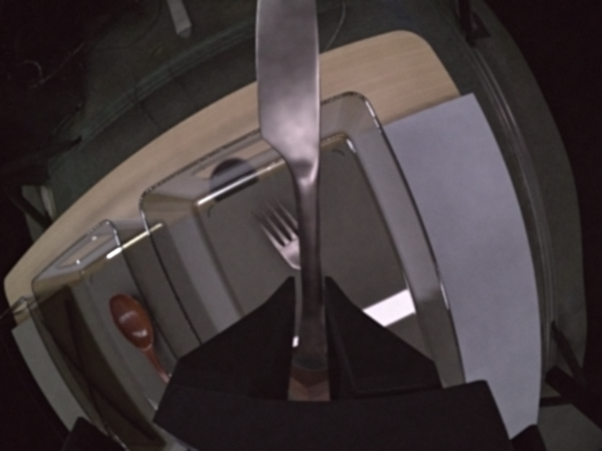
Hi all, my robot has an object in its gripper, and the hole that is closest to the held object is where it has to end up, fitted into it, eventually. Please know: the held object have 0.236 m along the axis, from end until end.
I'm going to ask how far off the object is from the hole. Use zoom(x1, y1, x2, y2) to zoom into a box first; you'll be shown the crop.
zoom(260, 290, 370, 400)
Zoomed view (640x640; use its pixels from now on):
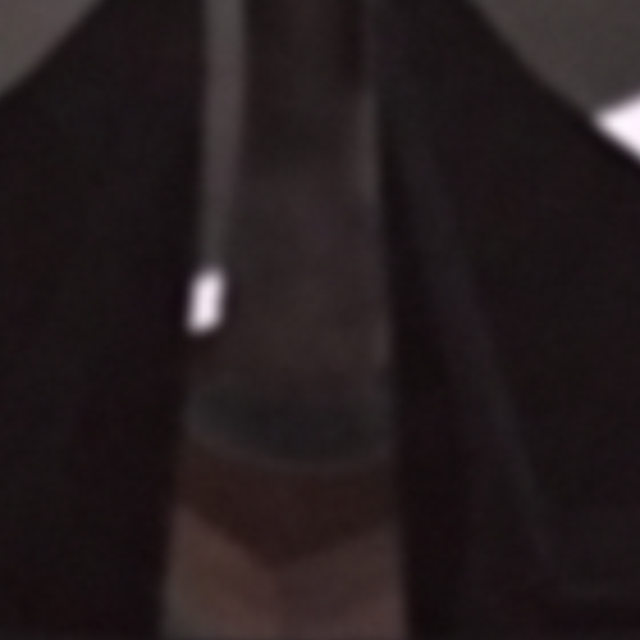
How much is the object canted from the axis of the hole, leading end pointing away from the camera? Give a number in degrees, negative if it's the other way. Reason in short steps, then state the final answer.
If it were straight, the object would be seen about 26° from end-on
It's seen about 31° from end-on
Its rear end leans 31 - 26 = 5° away from the camera, so its leading end points toward the camera
So: -5
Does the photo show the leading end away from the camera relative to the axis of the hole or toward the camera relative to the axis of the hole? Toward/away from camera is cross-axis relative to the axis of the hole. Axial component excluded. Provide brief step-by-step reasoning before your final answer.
Leading end at (298, 397), hole at (295, 420)
Gap along the axis ≈ 0.0 mm
Pushed straight in, it lands at (298, 397)
Its miss has a component of 22.9 px away from the camera
Scale that way ≈ 8.01 px/mm
Offset = 22.9 / 8.01 = 2.9 mm
So: Away
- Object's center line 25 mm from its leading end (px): (292, 270)
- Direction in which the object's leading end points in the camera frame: [0.05, 0.86, 0.51]
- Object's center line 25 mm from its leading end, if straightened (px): (288, 288)
